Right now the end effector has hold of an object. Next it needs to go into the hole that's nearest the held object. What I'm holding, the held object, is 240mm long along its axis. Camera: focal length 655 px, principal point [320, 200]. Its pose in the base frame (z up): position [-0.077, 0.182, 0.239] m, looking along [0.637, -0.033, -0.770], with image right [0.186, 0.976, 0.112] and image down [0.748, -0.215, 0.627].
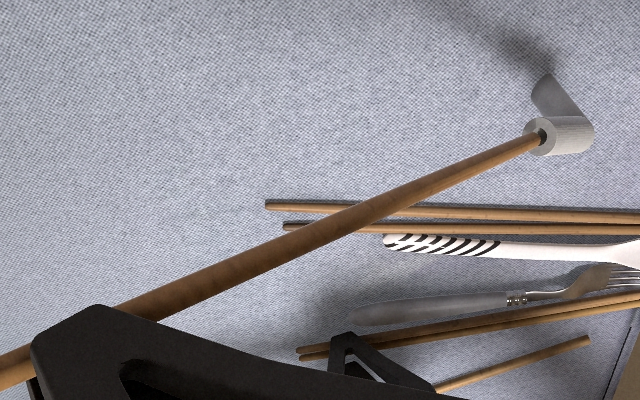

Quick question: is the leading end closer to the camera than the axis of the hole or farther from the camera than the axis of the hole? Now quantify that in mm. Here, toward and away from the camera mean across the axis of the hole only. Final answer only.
0.3 mm farther
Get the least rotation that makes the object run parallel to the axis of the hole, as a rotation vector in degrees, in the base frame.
[10, -7, 0]
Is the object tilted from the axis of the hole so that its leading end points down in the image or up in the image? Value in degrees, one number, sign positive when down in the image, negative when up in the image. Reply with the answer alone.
-8
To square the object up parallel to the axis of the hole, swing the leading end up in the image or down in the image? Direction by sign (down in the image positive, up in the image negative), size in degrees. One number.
8
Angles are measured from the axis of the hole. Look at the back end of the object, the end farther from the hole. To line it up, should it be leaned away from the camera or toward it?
Away
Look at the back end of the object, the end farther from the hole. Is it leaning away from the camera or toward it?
Toward it
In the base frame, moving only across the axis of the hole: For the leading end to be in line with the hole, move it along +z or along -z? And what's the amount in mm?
0.4 mm -z
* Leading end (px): [533, 139]
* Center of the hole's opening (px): [538, 136]
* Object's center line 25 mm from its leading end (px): [507, 151]
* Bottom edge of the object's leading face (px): [534, 147]
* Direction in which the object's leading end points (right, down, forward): [0.64, -0.24, 0.73]
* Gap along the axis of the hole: 3.6 mm
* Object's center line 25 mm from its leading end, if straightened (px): [497, 142]
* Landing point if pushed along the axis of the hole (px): [538, 139]
